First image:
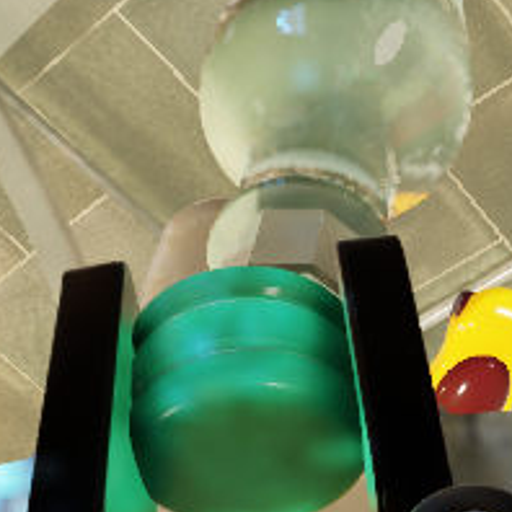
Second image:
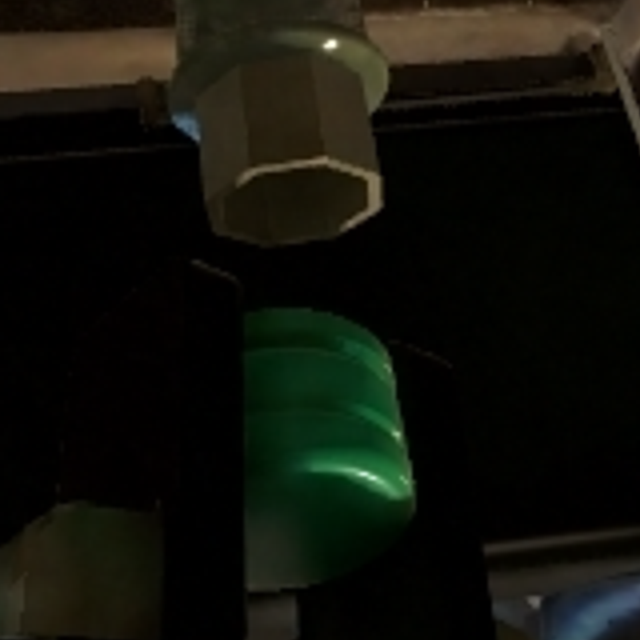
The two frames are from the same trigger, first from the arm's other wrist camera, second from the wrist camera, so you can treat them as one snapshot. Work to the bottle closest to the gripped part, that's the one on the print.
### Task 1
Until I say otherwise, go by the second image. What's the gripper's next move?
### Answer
Swing the gripped part's back end 14° farther from the camera, pivoting on its leading end. Shift the gripped part 5 mm right and 8 mm closer to the camera. Then guide it straight on.

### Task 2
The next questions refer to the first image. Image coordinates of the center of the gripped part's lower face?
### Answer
(243, 346)

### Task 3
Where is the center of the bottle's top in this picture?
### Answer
(287, 326)

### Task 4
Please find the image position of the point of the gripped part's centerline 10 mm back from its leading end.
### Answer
(246, 416)

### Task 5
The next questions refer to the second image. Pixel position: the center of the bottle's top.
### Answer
(294, 204)

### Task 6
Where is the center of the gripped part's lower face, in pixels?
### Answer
(272, 380)

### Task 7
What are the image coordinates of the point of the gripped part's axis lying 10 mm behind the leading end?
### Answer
(281, 467)

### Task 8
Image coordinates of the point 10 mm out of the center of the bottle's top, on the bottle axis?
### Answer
(306, 289)

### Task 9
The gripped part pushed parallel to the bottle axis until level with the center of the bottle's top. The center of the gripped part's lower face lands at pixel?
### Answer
(256, 243)

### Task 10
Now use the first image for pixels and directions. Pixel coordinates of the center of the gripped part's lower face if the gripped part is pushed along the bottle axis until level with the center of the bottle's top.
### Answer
(264, 266)
